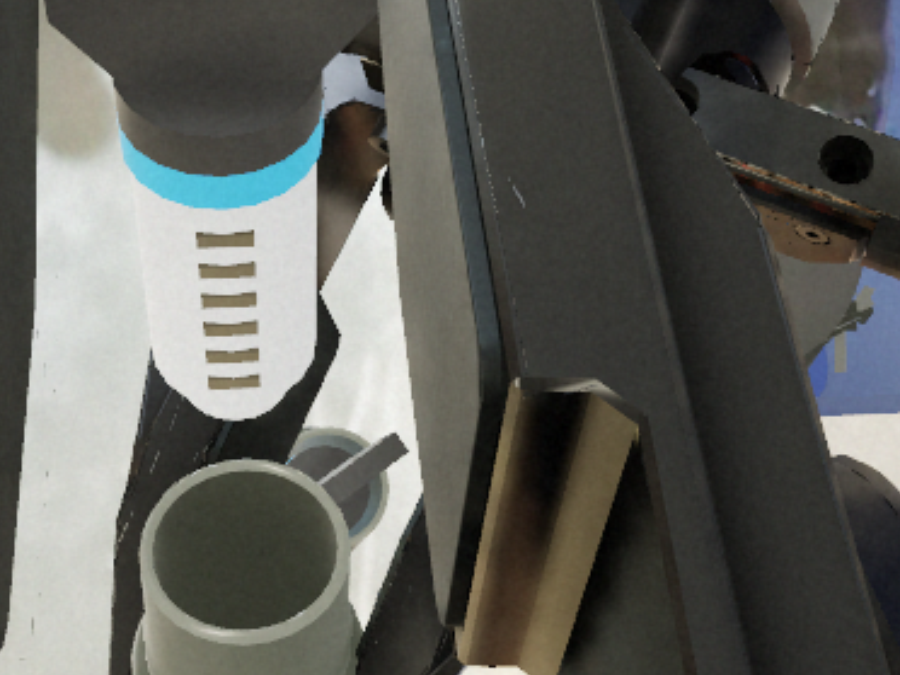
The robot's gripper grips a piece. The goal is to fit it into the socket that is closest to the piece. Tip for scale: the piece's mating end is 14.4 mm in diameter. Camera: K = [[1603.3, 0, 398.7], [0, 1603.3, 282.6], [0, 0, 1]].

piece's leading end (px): (236, 375)
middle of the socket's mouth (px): (245, 544)
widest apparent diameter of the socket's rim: 187 px
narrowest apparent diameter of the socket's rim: 160 px
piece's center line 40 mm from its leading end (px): (216, 42)
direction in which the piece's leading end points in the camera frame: [-0.04, 0.65, 0.76]
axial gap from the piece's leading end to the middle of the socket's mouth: 20.4 mm
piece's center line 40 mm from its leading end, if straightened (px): (218, 46)
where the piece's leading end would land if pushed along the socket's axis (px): (242, 495)
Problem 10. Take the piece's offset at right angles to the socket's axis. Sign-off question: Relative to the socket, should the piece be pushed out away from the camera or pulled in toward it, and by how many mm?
In toward the camera, 5.7 mm
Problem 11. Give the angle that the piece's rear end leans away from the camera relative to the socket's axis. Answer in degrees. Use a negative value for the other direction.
1
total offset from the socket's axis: 5.7 mm
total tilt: 1°
